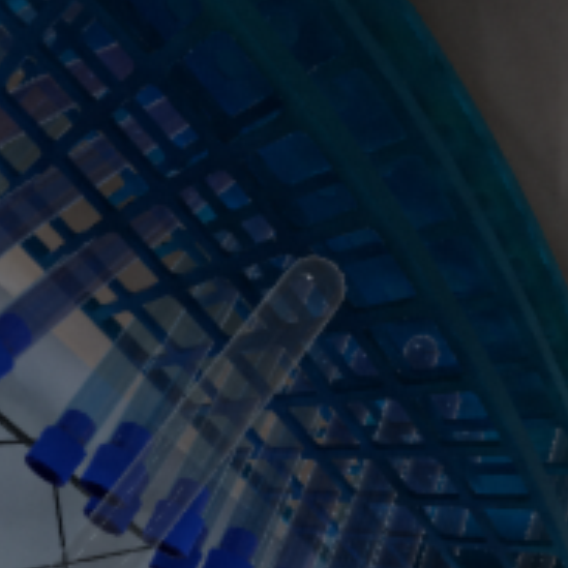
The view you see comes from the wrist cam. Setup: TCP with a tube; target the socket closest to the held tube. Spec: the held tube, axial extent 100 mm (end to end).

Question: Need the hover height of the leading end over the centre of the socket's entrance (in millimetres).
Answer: 5.9

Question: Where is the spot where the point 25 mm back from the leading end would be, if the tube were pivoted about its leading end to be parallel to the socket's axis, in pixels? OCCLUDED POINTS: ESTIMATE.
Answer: [272, 358]

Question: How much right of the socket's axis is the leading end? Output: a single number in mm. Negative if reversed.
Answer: -6.0

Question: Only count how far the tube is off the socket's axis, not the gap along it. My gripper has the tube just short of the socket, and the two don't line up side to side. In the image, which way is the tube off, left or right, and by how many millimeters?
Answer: Left, 6.0 mm

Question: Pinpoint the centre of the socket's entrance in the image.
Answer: [361, 274]

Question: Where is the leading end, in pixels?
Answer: [329, 266]

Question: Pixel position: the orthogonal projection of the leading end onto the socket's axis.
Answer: [350, 292]

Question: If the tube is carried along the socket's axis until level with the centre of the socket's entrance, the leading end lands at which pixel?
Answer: [341, 248]

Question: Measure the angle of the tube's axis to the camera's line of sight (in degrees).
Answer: 58

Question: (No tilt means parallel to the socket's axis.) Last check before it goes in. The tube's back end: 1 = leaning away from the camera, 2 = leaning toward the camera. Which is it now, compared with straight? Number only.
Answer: 1

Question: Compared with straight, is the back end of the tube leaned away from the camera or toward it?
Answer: Away from the camera

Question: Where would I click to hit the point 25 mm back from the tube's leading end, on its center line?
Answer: [256, 362]

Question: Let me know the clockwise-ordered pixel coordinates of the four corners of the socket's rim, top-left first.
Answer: [302, 248], [372, 226], [420, 301], [350, 315]

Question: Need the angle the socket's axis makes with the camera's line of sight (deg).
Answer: 46

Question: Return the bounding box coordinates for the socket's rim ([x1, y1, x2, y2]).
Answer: [302, 226, 420, 315]

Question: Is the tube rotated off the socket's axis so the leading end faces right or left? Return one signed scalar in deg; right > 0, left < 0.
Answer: 5

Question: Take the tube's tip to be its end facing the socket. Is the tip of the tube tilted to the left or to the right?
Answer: The tip is tilted to the right.

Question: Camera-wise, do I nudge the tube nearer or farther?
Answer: farther

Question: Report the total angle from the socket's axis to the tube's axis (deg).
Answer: 12
